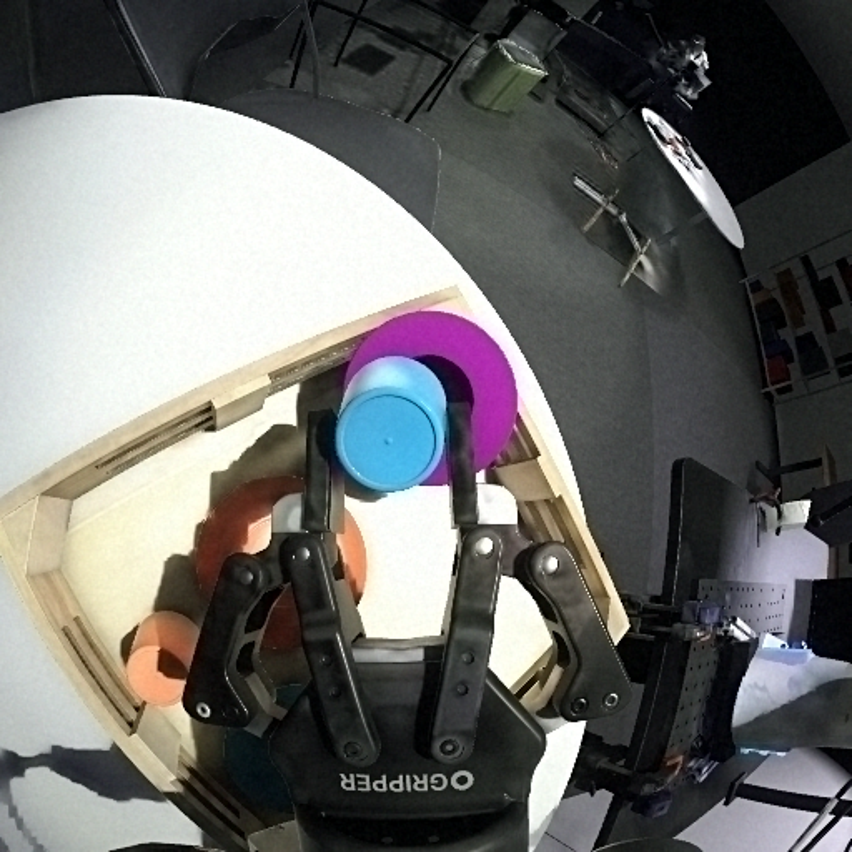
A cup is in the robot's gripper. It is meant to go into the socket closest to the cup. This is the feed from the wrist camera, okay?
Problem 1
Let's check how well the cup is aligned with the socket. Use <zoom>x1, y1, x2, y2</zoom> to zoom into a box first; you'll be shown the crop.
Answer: <zoom>290, 270, 520, 500</zoom>
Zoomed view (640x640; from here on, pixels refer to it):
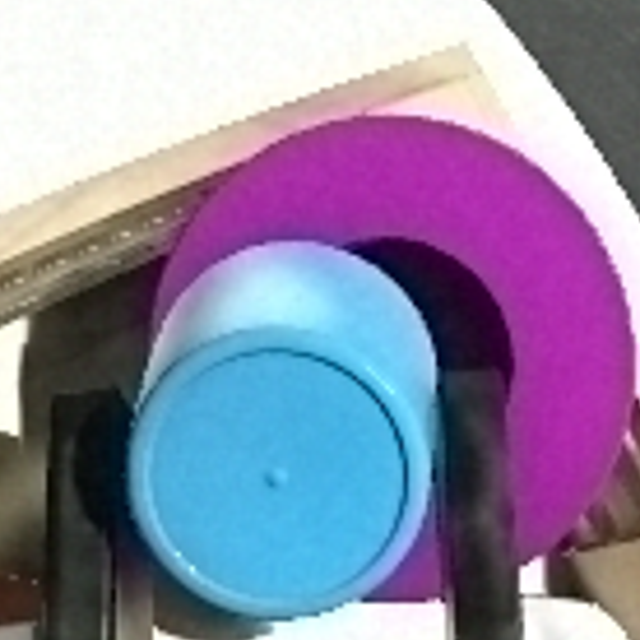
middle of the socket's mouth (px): (385, 365)
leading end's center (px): (293, 385)
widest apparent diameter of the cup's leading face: 286 px
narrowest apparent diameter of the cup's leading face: 279 px
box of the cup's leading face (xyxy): [151, 241, 436, 522]
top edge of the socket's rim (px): (385, 236)
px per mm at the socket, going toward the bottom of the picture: 5.9
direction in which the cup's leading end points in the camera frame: [-0.04, -0.22, 0.98]
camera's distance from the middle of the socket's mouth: 19.7 cm
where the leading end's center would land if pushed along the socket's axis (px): (331, 361)
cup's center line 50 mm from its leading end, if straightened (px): (198, 445)

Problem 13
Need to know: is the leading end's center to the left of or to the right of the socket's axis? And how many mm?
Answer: left, 9.2 mm

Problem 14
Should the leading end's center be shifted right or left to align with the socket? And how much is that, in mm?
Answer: right, 9.2 mm

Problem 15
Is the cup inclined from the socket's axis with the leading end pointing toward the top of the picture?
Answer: yes

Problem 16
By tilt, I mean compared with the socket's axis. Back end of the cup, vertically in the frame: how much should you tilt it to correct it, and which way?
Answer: 3°, up
